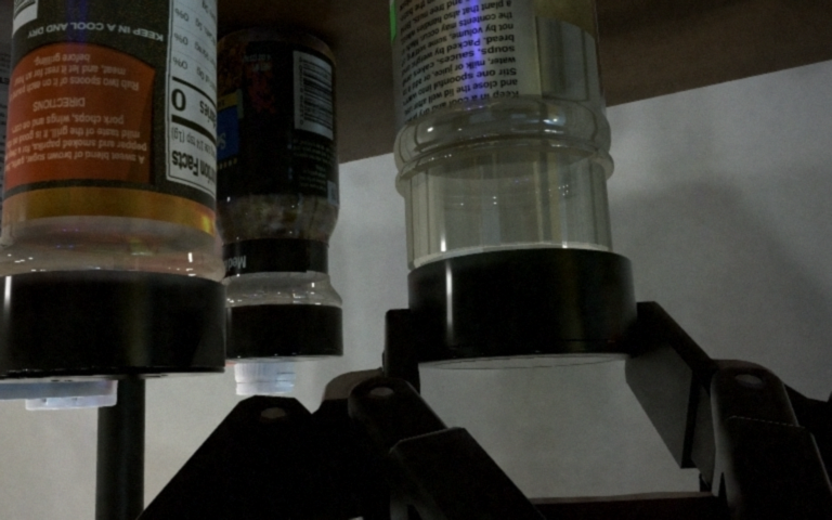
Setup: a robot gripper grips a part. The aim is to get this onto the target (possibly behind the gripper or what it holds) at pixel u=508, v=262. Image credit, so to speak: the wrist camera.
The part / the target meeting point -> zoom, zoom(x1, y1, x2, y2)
zoom(400, 150, 750, 500)
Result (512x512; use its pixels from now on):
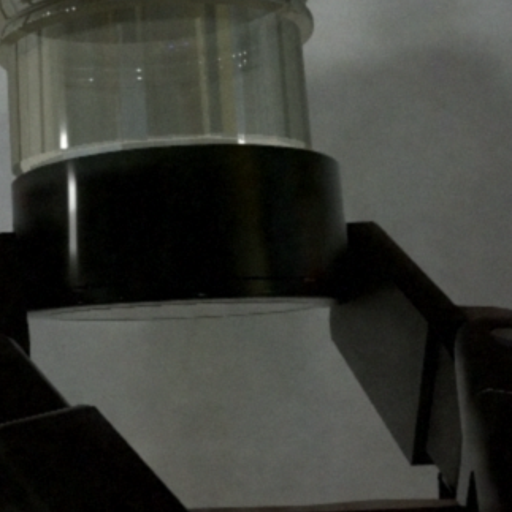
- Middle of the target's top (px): (159, 165)
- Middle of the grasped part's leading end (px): (172, 179)
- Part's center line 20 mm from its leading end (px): (179, 298)
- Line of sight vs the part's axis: 80°
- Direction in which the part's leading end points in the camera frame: [-0.03, -0.98, 0.21]
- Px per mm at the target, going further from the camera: 1.0
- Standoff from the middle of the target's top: 3.0 mm
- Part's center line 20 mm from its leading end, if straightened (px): (180, 298)
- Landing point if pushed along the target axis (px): (170, 162)
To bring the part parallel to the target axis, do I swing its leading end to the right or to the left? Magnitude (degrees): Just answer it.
0°
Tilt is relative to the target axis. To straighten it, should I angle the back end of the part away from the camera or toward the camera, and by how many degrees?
Away from the camera, 2 degrees
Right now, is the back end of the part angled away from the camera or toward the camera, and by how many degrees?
Toward the camera, 2 degrees
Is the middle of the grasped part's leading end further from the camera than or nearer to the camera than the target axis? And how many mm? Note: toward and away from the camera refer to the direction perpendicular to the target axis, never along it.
Nearer, 2.2 mm
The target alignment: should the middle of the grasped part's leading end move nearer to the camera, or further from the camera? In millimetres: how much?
Further, 2.2 mm
